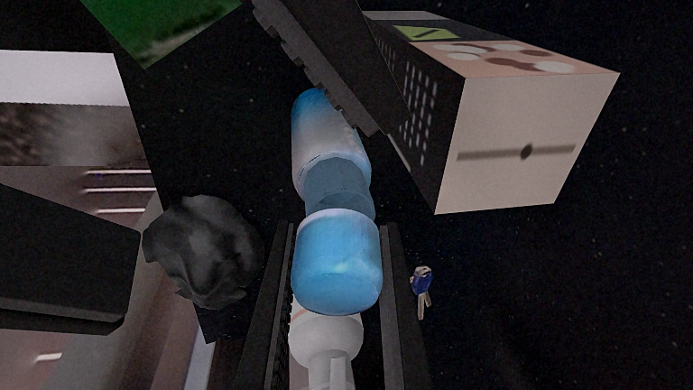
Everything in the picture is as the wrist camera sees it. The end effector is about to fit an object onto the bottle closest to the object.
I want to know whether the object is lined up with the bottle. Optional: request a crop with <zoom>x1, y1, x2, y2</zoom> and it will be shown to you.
<zoom>290, 170, 450, 330</zoom>
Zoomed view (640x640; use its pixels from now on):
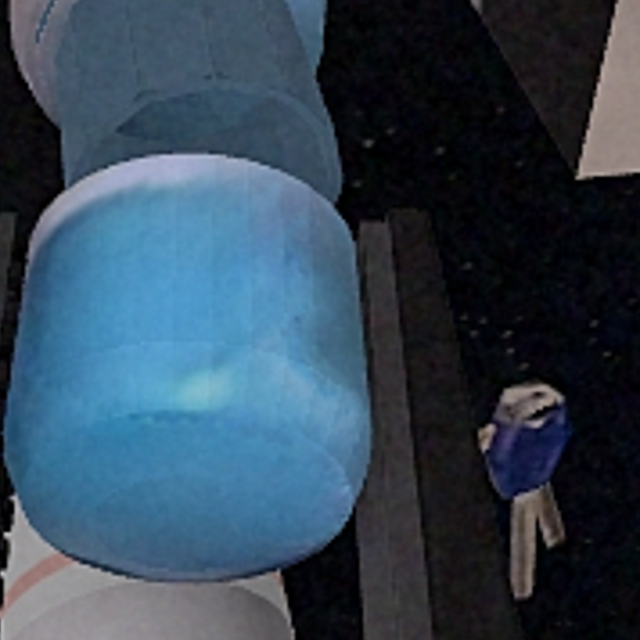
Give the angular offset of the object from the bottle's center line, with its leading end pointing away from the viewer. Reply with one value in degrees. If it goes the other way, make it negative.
-5
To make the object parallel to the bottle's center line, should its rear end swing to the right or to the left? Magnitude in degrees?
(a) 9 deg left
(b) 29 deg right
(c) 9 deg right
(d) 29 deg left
c
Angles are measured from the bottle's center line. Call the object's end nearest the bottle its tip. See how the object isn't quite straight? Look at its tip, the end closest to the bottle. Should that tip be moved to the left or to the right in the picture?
Left
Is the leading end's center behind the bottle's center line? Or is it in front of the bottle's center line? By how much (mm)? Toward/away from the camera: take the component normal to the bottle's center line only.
7.1 mm behind
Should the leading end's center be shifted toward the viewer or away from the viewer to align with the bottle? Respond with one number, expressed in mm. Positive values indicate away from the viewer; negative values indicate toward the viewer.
-7.1
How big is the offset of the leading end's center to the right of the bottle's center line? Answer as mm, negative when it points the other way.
-3.5
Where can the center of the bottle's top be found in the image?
(207, 192)
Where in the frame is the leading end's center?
(192, 270)
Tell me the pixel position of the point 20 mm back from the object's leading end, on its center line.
(188, 416)
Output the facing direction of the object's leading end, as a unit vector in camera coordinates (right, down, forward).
[0.00, -0.67, 0.74]
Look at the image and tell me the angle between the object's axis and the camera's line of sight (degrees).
50
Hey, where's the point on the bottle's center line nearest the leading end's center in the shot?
(213, 220)
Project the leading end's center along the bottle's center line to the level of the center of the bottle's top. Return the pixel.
(187, 241)
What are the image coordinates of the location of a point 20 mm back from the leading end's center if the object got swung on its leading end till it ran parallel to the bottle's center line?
(217, 403)
